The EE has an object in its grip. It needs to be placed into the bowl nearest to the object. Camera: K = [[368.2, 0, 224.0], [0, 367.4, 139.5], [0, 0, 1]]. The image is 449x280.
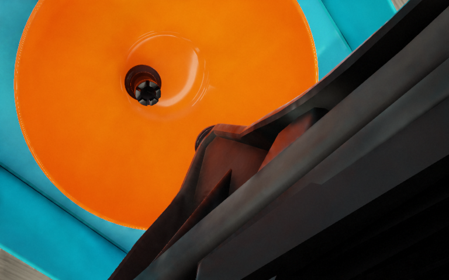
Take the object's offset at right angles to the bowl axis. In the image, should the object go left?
Yes
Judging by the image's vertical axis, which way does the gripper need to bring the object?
Up
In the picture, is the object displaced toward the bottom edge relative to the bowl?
Yes
